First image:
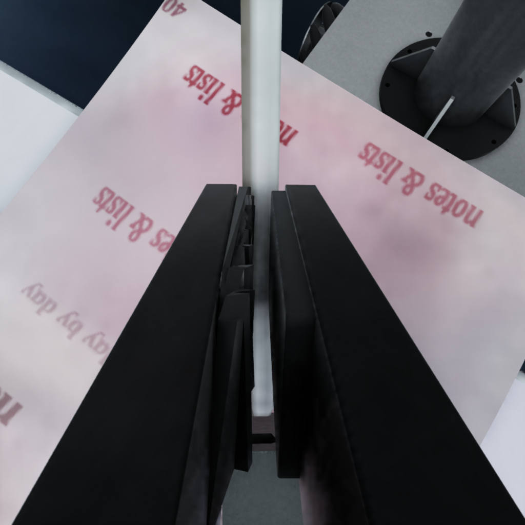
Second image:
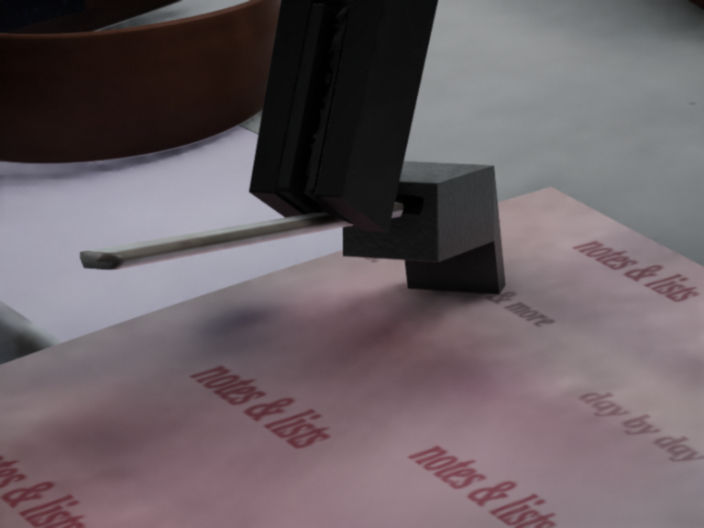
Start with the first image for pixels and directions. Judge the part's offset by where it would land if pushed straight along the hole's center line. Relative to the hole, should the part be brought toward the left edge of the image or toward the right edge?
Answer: It should be brought toward the left edge.

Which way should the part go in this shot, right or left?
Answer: It should go left.

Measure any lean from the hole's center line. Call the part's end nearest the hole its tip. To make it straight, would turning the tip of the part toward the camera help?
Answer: Yes

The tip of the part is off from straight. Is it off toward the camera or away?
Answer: away
